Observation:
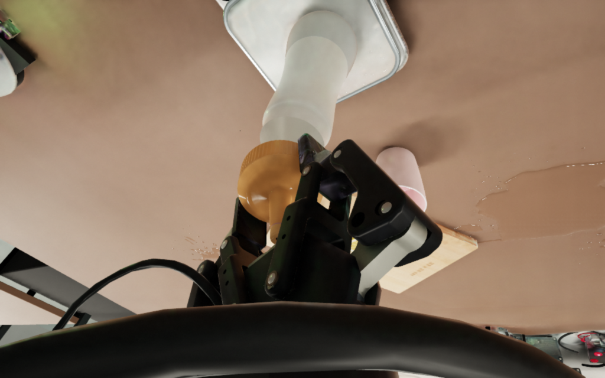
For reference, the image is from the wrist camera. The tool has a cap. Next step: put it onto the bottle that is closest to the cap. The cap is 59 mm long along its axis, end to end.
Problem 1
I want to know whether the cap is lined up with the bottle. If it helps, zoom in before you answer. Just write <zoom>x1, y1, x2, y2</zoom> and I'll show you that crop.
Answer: <zoom>210, 60, 410, 260</zoom>
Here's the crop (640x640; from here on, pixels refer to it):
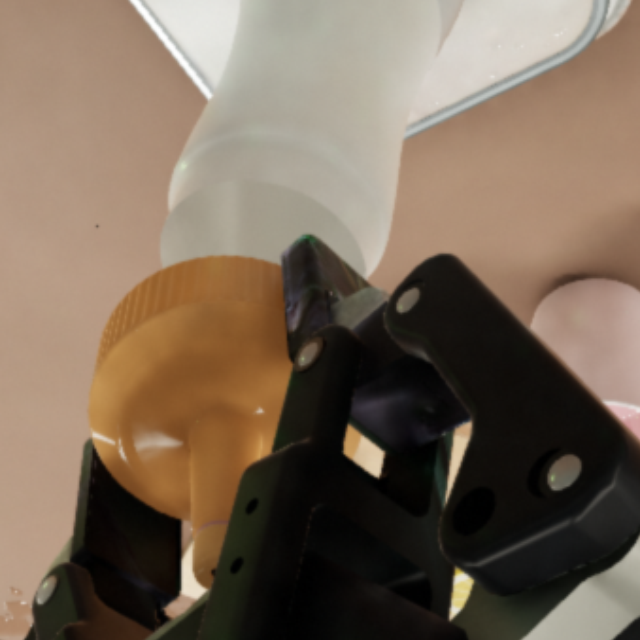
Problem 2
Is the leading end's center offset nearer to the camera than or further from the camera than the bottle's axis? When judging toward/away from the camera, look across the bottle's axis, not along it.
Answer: Further
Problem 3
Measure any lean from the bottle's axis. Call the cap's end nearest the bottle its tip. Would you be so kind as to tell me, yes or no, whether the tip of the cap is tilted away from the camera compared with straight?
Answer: Yes
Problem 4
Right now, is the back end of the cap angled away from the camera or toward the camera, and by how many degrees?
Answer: Toward the camera, 16.3 degrees
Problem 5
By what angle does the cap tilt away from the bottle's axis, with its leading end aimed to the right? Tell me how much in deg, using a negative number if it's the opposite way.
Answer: -8.0
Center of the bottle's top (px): (274, 229)
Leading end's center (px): (228, 372)
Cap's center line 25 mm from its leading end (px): (225, 445)
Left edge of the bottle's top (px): (170, 195)
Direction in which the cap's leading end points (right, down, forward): [-0.03, -0.57, 0.82]
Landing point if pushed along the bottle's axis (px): (272, 233)
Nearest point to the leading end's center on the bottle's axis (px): (230, 369)
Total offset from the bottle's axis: 1.1 mm
